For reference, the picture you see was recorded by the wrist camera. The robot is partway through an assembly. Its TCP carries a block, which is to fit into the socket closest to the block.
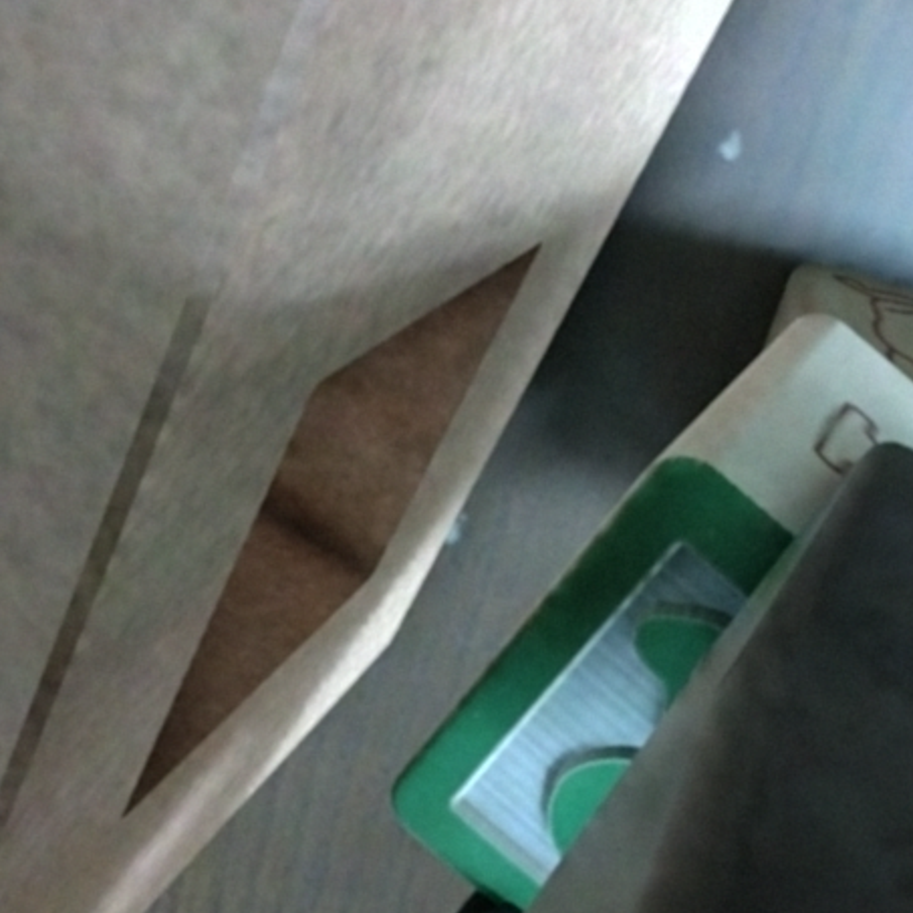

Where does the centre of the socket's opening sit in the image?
[351, 504]

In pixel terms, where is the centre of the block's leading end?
[611, 528]

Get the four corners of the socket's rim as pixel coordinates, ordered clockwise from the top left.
[314, 383], [544, 239], [372, 576], [117, 824]

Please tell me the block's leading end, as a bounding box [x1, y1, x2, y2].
[371, 298, 813, 803]

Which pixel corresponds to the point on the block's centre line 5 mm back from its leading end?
[673, 581]

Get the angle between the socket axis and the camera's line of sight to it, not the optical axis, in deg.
78°

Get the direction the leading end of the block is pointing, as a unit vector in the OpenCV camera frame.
[-0.76, -0.65, 0.00]

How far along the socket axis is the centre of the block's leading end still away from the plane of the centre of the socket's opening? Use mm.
14.3 mm

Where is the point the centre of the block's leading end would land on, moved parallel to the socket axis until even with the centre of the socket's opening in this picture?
[414, 406]

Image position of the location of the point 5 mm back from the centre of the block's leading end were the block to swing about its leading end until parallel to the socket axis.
[680, 571]

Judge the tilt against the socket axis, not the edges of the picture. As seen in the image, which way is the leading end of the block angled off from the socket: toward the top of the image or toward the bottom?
top

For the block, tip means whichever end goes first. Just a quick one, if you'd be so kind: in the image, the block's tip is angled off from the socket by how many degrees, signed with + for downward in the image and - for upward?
-9°

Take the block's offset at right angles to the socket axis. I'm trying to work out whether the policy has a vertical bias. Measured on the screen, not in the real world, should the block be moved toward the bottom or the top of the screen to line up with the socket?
Bottom

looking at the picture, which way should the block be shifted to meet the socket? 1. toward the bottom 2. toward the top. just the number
1

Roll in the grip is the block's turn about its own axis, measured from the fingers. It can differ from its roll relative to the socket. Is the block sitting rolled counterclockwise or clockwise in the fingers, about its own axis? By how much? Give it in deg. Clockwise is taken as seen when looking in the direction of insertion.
Counterclockwise, 1°

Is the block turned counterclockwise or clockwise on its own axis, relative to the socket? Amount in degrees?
Counterclockwise, 1°

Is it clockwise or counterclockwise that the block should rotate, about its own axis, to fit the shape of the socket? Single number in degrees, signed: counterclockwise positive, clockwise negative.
-1

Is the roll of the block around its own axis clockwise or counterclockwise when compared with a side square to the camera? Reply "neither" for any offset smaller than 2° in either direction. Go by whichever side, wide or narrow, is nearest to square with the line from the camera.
Counterclockwise
